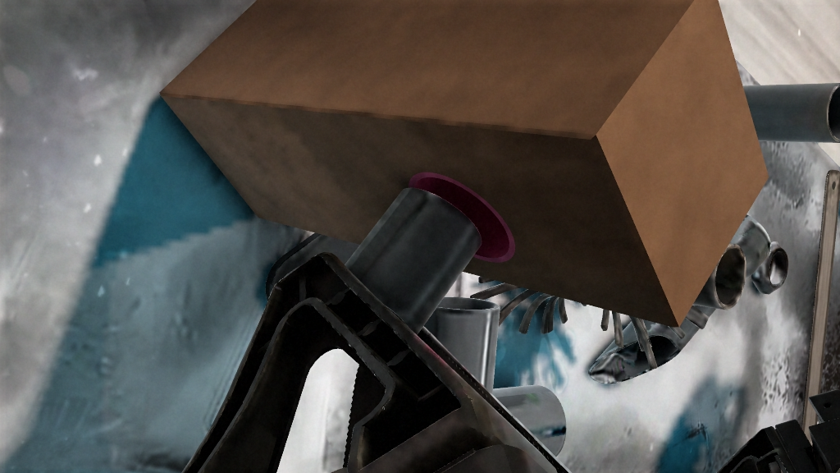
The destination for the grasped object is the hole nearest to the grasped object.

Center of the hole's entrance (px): (460, 218)
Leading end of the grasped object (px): (442, 216)
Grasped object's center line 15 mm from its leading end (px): (399, 274)
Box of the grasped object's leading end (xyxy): [403, 184, 482, 247]
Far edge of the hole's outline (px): (445, 237)
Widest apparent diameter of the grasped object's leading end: 96 px
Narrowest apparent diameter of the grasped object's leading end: 35 px
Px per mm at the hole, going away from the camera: 2.2
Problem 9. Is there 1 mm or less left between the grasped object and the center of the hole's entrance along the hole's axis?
Yes
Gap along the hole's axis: 0.7 mm
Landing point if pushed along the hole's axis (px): (444, 213)
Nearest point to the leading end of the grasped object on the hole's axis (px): (458, 221)
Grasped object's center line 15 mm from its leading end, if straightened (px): (398, 272)
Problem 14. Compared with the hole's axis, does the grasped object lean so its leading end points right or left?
Left
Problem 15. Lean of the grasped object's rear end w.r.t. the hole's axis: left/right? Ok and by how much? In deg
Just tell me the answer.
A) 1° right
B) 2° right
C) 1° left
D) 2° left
B
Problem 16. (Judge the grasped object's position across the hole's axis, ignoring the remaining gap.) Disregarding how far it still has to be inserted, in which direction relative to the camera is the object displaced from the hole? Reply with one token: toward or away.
away
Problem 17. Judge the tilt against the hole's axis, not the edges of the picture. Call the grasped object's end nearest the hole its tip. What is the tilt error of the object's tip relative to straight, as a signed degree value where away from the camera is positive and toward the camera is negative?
-4°
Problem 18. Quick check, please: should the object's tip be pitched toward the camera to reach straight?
No
